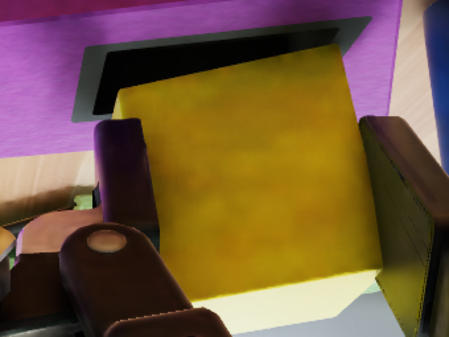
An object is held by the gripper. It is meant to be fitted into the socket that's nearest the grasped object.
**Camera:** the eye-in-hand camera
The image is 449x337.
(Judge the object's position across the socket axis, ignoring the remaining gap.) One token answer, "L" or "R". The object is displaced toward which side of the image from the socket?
R

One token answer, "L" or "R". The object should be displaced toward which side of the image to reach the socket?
L

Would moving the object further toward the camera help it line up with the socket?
Yes

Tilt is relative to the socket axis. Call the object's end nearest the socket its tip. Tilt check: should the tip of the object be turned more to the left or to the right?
right

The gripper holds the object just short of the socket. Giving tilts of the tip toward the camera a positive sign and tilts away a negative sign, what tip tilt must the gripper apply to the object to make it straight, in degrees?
+4°

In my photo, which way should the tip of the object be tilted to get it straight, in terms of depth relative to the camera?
Toward the camera
